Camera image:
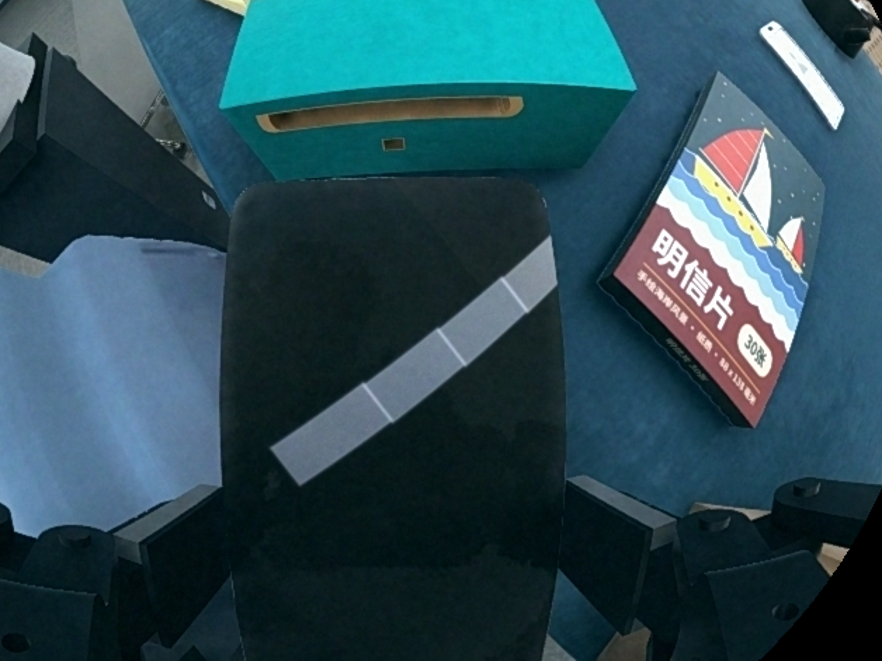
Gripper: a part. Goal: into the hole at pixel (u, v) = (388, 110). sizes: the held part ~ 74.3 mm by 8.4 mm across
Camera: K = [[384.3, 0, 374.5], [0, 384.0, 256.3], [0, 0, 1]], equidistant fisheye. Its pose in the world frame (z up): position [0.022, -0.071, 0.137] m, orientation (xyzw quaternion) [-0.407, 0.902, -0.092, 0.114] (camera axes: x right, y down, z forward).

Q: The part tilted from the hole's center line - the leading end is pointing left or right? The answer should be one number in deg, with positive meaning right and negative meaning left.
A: 0

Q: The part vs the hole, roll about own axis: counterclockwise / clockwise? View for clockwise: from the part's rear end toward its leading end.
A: Clockwise

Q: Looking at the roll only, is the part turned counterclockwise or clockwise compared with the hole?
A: Clockwise

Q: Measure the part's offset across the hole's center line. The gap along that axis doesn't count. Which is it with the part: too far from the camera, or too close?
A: Too close to the camera, 15.1 mm.

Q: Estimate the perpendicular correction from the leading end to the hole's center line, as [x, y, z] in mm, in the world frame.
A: [0.8, 1.0, -15.1]

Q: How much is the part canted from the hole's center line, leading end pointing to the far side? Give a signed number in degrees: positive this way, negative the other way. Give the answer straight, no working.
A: 1

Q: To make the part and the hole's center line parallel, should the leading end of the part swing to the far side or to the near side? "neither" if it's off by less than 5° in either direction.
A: neither

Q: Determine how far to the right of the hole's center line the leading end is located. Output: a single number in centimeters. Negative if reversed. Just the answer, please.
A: 0.00

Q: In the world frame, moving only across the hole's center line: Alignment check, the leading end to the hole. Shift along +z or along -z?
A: -z

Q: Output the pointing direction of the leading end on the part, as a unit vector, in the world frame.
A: [0.77, -0.64, -0.02]

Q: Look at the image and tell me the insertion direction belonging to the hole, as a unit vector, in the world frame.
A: [0.76, -0.65, 0.00]
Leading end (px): [389, 182]
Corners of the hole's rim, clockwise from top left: [266, 115], [512, 97], [507, 116], [276, 131]
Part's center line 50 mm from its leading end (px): [394, 406]
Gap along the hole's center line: 3.23 cm
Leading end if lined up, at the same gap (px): [390, 207]
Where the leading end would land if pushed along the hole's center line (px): [387, 78]
